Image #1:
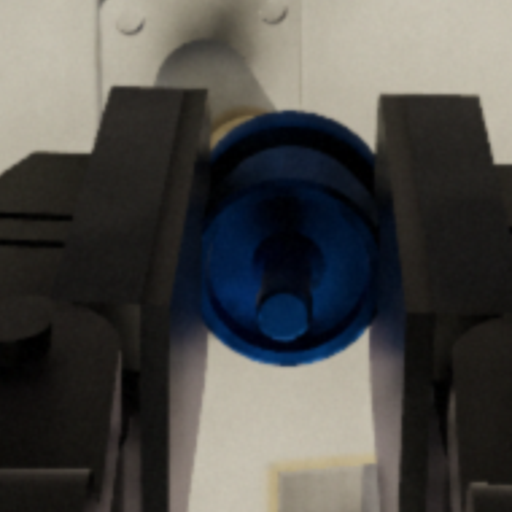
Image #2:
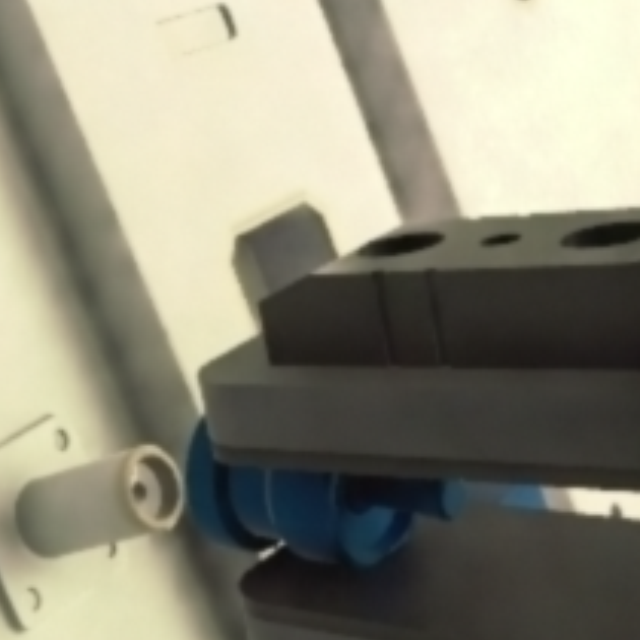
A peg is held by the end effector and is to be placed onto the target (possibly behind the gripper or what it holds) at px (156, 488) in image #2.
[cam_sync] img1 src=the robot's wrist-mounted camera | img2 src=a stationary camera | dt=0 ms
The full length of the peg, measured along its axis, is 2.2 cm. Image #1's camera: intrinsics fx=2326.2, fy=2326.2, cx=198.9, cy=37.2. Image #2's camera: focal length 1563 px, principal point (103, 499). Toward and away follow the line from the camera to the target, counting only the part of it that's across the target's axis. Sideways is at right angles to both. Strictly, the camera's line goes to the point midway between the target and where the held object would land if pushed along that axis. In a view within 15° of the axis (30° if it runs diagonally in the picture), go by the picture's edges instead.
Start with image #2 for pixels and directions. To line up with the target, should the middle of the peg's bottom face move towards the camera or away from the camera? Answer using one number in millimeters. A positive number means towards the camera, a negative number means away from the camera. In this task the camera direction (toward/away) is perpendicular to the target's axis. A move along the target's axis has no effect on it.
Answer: -2
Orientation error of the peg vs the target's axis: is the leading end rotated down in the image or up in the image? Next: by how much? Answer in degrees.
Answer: 16 deg up
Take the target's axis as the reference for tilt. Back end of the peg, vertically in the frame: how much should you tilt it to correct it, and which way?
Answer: 16°, up
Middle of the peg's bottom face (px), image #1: (293, 198)
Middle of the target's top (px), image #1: (246, 161)
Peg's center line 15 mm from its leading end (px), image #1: (288, 274)
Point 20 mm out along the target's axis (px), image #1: (311, 280)
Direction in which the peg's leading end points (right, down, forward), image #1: [0.06, -0.27, 0.96]
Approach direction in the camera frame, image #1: [-0.21, -0.37, 0.91]
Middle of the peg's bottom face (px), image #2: (234, 467)
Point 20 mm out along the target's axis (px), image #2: (327, 446)
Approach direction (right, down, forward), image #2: [-0.69, 0.17, 0.70]
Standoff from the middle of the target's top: 12 mm
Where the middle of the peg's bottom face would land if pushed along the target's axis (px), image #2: (138, 491)
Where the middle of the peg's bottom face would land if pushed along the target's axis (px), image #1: (256, 132)
